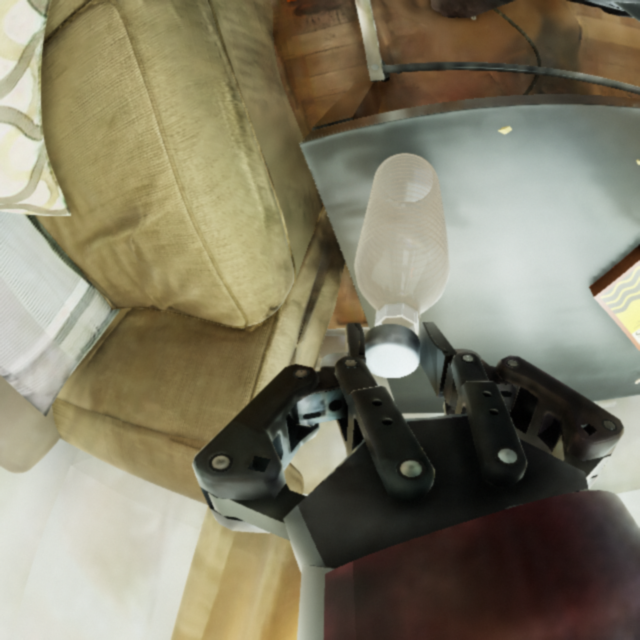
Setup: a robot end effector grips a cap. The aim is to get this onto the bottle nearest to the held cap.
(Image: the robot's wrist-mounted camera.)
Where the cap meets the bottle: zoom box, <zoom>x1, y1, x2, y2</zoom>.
<zoom>340, 280, 440, 380</zoom>
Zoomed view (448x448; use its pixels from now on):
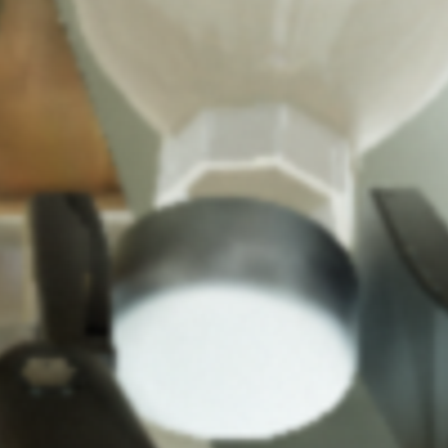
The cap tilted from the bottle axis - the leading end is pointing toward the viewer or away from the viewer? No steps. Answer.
away
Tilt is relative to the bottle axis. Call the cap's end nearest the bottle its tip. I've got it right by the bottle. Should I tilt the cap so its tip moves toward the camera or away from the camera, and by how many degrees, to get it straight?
Tip toward the camera, 3°
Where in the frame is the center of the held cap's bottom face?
[231, 282]
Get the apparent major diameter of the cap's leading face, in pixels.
253
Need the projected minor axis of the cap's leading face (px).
167
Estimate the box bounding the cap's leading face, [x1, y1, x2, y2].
[105, 192, 358, 361]
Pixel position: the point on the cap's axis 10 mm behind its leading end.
[224, 348]
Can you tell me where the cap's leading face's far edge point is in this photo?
[223, 360]
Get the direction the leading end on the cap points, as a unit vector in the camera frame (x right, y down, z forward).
[0.21, -0.71, 0.68]
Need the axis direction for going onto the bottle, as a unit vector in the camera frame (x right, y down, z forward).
[0.22, -0.74, 0.64]
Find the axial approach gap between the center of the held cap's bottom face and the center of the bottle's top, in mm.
9
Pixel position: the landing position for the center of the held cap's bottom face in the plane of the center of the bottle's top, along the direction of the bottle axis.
[236, 224]
